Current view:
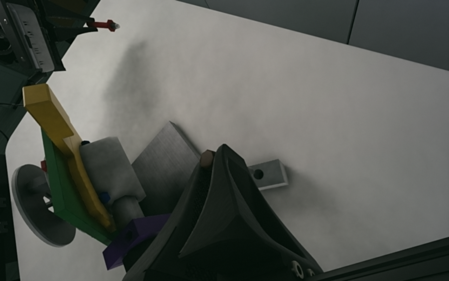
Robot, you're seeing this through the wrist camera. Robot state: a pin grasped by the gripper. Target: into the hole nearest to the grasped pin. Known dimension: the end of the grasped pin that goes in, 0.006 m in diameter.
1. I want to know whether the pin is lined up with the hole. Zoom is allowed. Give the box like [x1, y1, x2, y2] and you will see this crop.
[210, 120, 310, 220]
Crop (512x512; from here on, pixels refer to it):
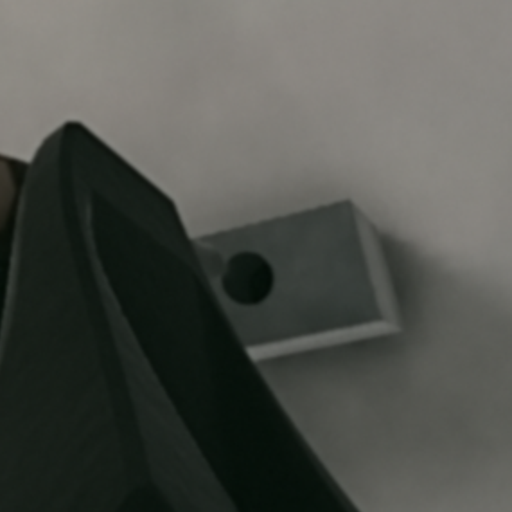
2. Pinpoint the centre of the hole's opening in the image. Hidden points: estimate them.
(247, 278)
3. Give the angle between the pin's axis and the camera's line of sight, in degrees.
30°
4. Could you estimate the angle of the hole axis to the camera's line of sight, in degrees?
16°
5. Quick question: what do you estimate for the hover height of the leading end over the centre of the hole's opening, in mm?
10 mm
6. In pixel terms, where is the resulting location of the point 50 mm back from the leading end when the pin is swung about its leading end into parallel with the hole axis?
(104, 224)
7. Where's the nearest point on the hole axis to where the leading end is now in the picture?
(231, 272)
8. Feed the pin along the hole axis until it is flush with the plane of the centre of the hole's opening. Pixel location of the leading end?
(238, 273)
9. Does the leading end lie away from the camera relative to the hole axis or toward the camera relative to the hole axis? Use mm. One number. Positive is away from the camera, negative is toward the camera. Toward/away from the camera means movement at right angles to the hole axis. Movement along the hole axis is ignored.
2
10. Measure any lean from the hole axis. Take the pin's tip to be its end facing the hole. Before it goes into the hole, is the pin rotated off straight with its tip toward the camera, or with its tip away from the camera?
It's rotated with its tip toward the camera.
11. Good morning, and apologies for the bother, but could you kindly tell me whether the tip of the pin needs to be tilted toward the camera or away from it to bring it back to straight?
Away
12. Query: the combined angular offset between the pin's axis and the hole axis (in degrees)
12°
